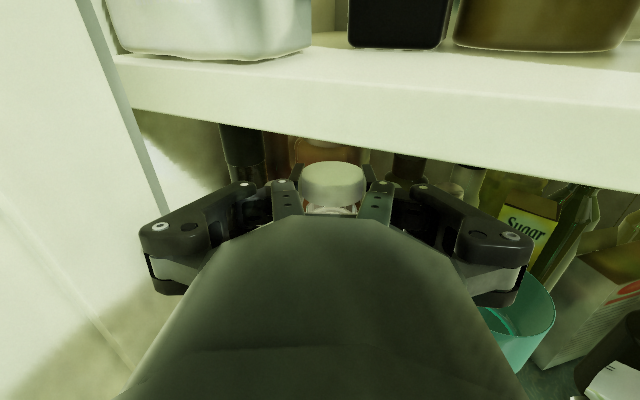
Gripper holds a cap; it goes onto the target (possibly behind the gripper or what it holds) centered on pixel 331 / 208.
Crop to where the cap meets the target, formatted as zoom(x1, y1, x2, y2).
zoom(280, 160, 380, 260)
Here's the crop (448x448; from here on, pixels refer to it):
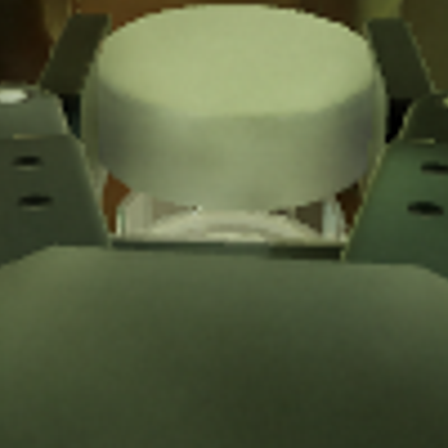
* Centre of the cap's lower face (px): [234, 142]
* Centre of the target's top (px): [231, 217]
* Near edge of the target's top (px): [229, 288]
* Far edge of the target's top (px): [232, 155]
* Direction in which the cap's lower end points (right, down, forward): [0.00, 0.88, 0.48]
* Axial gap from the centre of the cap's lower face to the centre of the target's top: 13.4 mm
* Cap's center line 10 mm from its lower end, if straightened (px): [235, 81]
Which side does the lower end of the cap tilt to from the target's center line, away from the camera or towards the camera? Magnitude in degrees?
5 degrees towards
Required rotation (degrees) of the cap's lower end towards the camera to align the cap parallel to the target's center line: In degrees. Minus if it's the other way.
-5
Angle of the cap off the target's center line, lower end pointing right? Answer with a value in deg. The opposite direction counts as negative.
0
